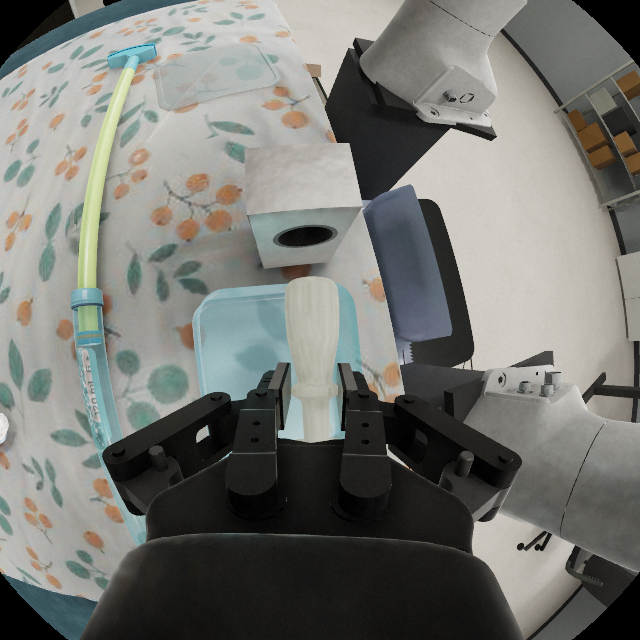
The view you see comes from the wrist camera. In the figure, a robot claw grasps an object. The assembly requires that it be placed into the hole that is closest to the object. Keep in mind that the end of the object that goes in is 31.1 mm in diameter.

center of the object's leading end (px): (311, 283)
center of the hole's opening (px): (305, 237)
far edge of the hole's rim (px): (306, 245)
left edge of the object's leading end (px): (287, 284)
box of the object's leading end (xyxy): [287, 275, 335, 290]
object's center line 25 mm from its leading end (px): (312, 325)
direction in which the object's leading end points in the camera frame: [-0.04, -0.98, 0.18]

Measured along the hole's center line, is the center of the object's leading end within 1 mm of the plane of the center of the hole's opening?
no
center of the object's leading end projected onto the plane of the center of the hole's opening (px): (305, 237)

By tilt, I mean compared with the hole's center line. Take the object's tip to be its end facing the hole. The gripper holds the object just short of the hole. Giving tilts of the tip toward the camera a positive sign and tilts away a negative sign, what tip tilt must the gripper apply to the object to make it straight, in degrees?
+8°

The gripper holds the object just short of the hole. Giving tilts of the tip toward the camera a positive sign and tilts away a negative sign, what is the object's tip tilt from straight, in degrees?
-8°

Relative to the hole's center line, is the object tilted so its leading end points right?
yes

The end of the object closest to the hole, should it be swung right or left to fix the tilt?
It should be swung left.

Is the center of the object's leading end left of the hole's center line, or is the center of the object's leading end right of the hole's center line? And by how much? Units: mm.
0 mm
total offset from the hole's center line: 0 mm
